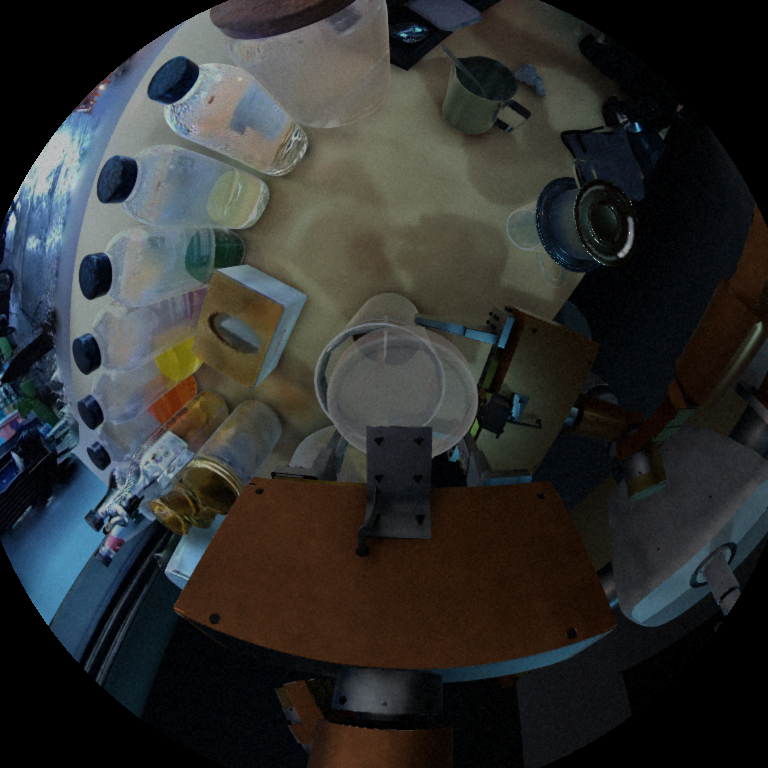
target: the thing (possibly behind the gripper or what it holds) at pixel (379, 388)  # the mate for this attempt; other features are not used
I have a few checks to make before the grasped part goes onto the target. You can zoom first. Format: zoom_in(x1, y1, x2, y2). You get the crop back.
zoom_in(220, 270, 510, 560)
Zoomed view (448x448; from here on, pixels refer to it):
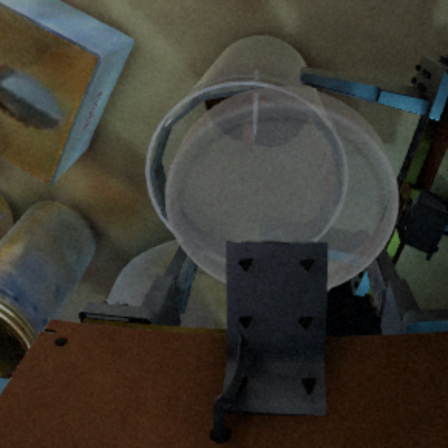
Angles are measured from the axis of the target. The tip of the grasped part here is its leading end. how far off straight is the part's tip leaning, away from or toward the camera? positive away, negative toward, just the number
-5°
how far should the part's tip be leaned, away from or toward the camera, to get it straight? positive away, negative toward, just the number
+5°
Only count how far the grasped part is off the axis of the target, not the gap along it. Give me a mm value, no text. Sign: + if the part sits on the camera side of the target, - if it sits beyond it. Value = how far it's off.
1
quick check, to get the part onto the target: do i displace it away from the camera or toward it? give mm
away from the camera, 1 mm
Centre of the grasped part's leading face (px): (282, 191)
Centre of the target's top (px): (245, 183)
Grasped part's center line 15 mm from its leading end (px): (281, 211)
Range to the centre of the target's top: 20.2 cm
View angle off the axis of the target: 27 degrees
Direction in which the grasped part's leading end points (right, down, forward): [0.08, -0.51, 0.86]
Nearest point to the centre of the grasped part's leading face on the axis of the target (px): (244, 192)
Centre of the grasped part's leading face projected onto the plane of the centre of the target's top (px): (282, 183)
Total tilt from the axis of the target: 5 degrees
